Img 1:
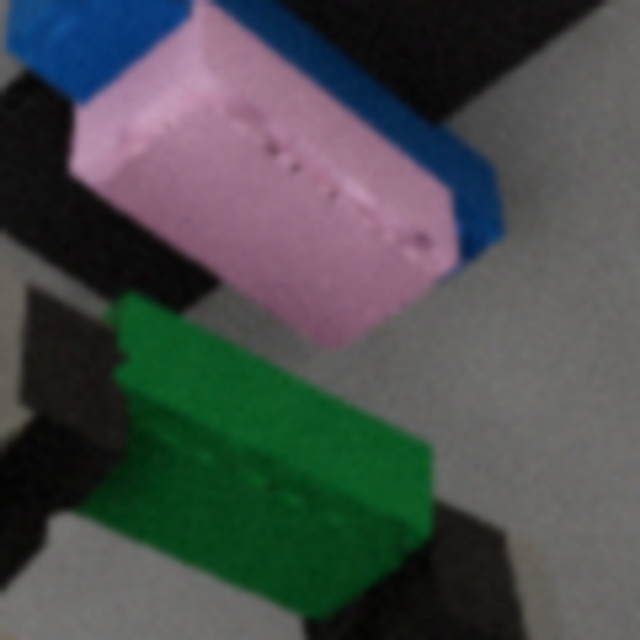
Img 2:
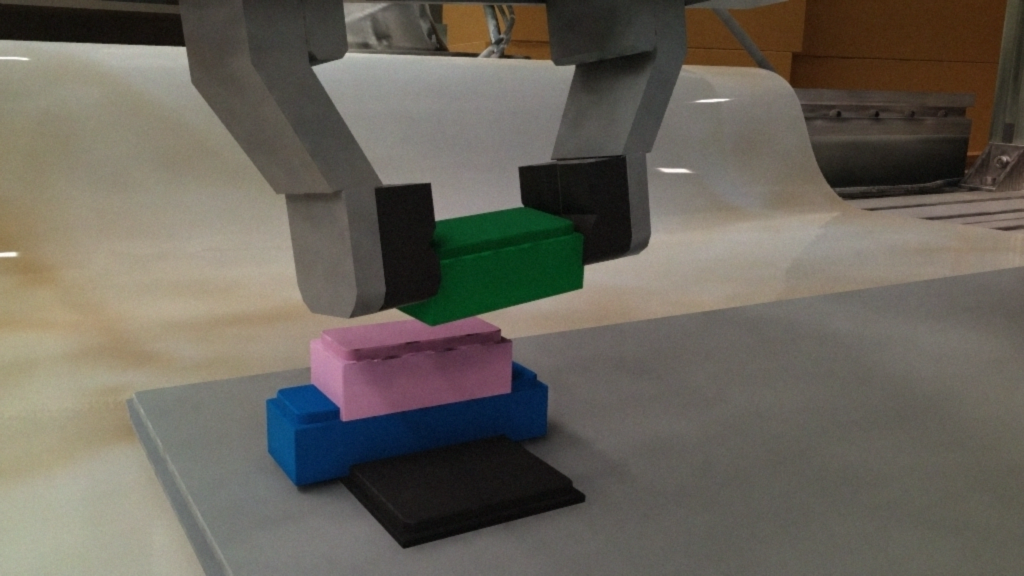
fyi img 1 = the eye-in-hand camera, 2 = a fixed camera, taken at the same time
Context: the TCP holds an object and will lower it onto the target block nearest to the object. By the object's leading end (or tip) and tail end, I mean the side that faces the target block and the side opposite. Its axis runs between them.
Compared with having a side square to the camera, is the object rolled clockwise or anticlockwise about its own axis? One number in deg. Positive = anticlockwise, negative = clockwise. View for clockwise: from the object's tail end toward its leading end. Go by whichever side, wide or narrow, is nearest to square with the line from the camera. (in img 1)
-30.9
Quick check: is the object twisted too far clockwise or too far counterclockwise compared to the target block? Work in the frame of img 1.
counterclockwise
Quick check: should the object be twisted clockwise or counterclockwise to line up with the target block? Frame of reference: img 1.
clockwise
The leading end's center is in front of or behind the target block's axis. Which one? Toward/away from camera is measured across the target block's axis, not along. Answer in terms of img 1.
behind
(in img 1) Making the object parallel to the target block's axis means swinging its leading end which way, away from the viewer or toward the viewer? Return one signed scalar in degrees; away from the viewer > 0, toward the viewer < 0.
+2.2
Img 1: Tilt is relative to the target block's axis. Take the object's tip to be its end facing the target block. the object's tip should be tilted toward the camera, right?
no
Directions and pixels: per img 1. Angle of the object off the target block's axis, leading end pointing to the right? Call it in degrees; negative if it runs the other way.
+5.5
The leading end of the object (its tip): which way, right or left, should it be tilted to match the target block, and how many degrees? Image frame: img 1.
Left, 5.5°
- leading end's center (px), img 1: (234, 417)
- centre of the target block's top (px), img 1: (272, 236)
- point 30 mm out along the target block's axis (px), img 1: (284, 513)
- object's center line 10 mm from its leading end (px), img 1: (224, 510)
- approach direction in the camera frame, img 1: [-0.05, -0.70, 0.71]
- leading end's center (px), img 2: (481, 292)
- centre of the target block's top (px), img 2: (412, 329)
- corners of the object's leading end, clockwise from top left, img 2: (374, 297), (522, 265), (583, 288), (431, 326)
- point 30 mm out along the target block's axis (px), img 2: (412, 158)
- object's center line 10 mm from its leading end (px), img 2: (483, 234)
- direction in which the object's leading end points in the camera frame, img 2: [-0.04, 0.95, 0.32]
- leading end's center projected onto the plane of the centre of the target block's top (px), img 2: (481, 342)
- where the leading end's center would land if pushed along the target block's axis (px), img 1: (232, 345)
